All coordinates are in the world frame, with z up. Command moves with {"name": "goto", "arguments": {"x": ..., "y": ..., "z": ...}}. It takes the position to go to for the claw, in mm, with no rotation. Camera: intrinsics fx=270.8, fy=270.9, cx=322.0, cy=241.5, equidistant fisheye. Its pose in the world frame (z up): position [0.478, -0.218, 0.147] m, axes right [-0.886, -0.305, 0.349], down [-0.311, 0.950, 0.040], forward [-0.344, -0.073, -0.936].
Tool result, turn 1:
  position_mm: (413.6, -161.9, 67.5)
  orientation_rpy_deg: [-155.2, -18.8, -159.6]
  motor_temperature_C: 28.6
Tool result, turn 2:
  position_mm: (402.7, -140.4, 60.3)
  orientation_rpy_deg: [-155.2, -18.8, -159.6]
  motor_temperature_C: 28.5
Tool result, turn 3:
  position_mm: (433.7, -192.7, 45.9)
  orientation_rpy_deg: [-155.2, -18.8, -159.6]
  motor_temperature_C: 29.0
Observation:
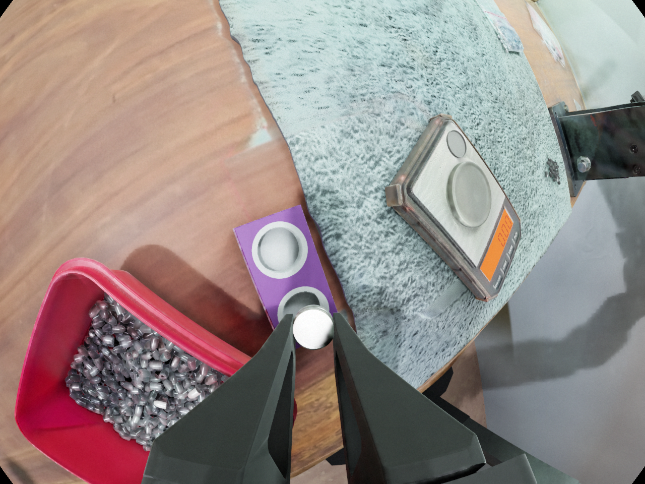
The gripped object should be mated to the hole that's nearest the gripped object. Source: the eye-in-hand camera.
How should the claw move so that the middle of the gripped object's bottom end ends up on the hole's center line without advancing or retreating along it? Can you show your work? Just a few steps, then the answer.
Now at (433.7, -192.7, 45.9)
Move by (-0.2, -0.6, 0.0)
x: 433.7 - 0.2 = 433.5
y: -192.7 - 0.6 = -193.3
z: 45.9 + 0.0 = 45.9
=> {"name": "goto", "arguments": {"x": 433.5, "y": -193.3, "z": 45.9}}
